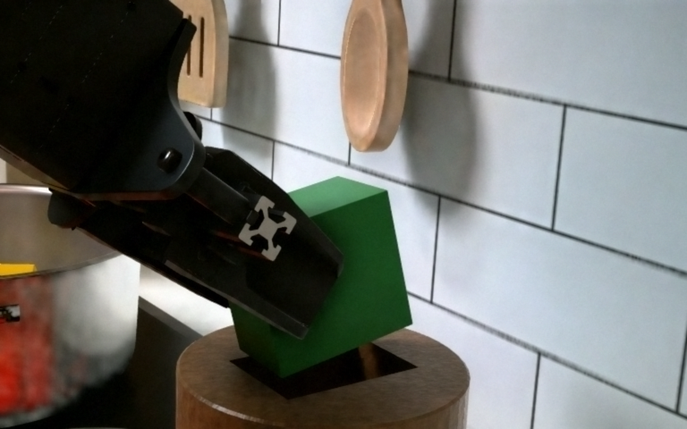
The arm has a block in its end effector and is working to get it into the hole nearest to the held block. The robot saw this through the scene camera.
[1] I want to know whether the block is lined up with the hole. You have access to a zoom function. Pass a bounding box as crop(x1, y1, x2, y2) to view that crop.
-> crop(110, 29, 510, 429)
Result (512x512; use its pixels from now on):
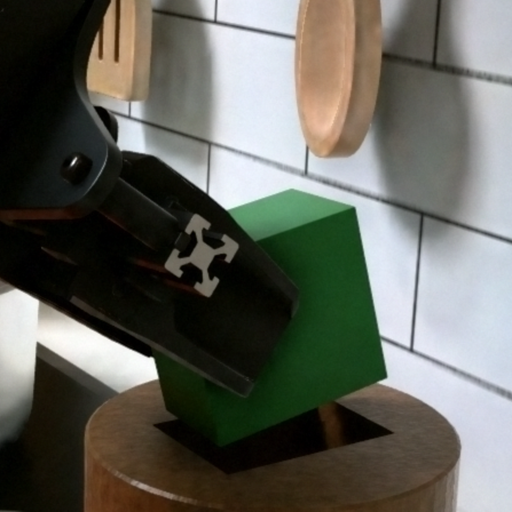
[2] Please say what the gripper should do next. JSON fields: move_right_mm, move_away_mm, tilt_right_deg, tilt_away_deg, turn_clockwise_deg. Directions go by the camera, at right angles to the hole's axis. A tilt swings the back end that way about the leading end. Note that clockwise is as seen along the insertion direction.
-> {"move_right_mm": -0.1, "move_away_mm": -0.3, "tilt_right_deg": 13, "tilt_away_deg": 3, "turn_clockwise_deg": -7}
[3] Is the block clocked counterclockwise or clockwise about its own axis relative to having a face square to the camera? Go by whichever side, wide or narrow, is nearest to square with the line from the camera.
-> Counterclockwise
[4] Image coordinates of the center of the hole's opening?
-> [273, 428]
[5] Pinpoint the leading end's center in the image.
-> [276, 394]
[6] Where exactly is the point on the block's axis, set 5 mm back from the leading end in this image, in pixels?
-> [271, 372]
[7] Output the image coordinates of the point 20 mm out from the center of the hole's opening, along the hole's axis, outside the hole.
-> [277, 336]
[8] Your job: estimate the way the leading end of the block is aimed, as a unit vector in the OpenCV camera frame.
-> [0.19, 0.94, 0.29]
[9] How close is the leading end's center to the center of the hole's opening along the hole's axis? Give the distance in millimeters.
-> 7.4 mm
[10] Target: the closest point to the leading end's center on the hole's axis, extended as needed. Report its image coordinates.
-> [275, 395]
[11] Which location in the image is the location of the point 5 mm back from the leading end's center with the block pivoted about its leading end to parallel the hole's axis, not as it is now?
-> [276, 371]
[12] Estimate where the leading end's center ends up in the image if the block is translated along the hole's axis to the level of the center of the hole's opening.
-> [274, 428]
